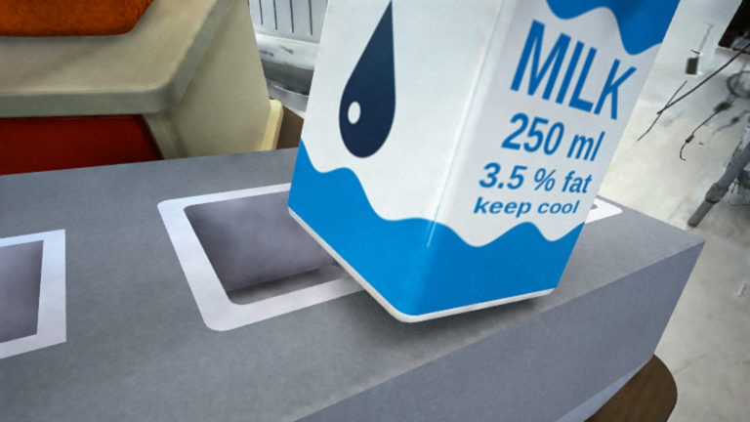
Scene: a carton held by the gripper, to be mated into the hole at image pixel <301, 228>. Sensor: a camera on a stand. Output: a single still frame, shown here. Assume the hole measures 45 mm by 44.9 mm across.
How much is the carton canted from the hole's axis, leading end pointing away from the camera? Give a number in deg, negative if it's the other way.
-6
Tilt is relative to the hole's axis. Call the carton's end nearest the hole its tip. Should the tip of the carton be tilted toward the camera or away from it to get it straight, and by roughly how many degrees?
Away from the camera, 6°
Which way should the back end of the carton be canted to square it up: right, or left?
It should be canted left.
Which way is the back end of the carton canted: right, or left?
It's canted right.
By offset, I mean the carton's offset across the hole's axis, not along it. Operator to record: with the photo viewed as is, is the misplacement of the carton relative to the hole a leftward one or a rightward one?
Rightward
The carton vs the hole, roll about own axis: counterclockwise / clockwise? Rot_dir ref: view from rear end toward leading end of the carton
Counterclockwise
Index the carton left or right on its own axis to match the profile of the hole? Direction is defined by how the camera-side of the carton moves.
Left
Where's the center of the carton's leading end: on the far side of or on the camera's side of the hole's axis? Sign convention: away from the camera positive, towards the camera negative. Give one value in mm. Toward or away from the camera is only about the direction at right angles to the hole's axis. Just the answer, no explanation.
-19.9
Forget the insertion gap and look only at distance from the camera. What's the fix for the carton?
Move it away from the camera.
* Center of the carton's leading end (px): x=415, y=256
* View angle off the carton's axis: 68 deg
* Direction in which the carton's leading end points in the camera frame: [-0.25, 0.92, 0.31]
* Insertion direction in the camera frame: [-0.09, 0.90, 0.42]
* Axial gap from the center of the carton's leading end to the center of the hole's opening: 6.3 mm
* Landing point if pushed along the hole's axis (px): x=411, y=283
